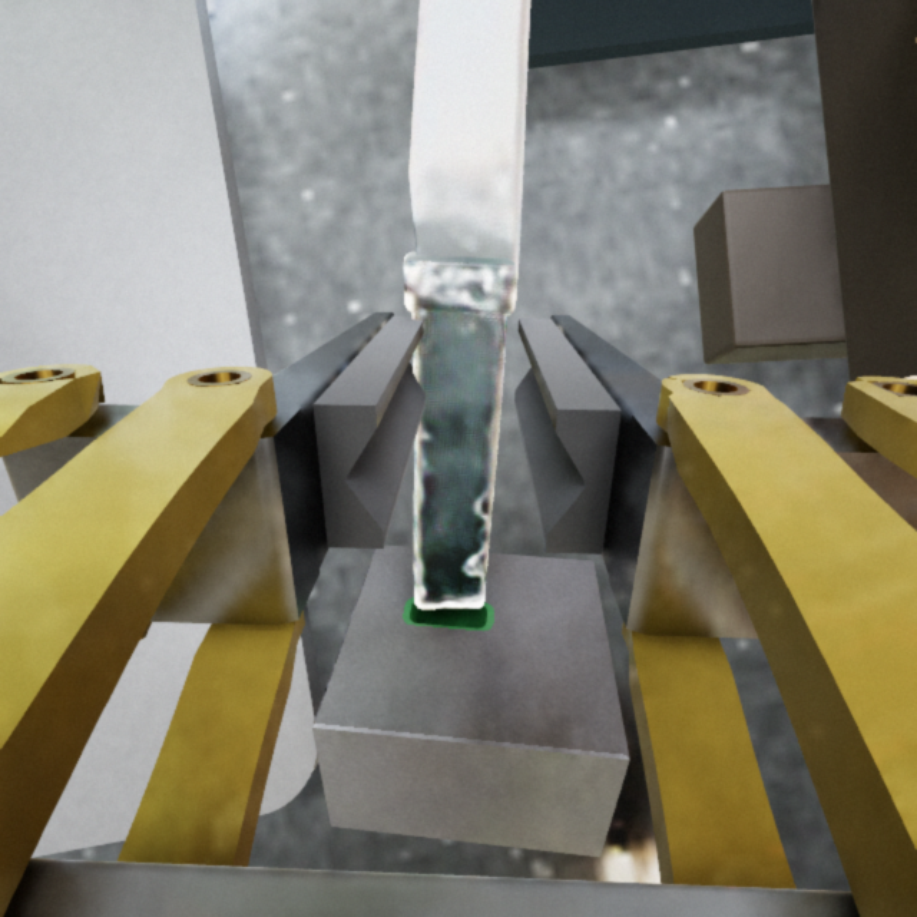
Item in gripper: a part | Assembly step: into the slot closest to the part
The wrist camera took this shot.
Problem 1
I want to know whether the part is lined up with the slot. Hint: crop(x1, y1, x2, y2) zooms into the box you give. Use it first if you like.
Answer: crop(280, 400, 590, 710)
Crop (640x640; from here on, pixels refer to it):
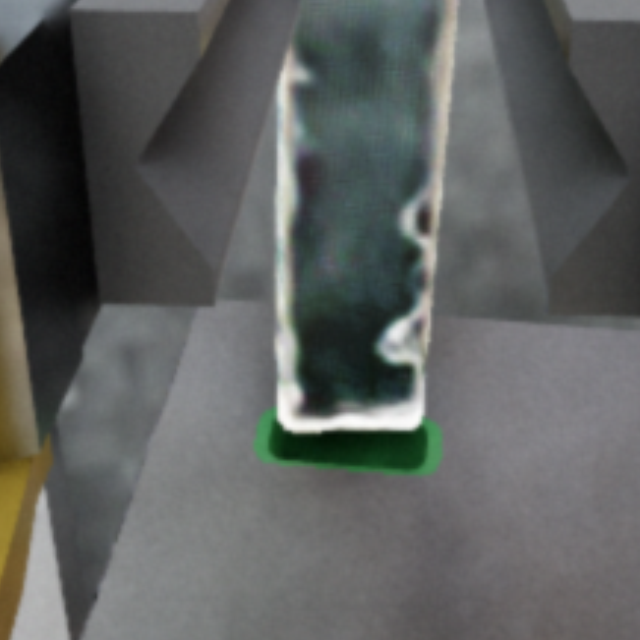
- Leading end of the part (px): (350, 419)
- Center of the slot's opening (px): (348, 439)
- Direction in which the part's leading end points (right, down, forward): [-0.03, 0.87, 0.49]
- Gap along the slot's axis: 2 mm
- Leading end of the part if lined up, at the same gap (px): (348, 428)
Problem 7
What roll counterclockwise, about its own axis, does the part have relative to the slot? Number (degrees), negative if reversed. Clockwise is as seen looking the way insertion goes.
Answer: 8.2
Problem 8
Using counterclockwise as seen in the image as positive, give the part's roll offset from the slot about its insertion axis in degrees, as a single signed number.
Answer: 8.2
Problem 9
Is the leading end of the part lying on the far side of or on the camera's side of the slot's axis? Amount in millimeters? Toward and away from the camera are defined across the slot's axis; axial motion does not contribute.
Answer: Far side, 2 mm
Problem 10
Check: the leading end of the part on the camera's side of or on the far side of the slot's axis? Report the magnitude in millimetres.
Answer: Far side, 2 mm
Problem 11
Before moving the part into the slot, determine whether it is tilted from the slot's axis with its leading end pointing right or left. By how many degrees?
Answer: Left, 0.8 deg
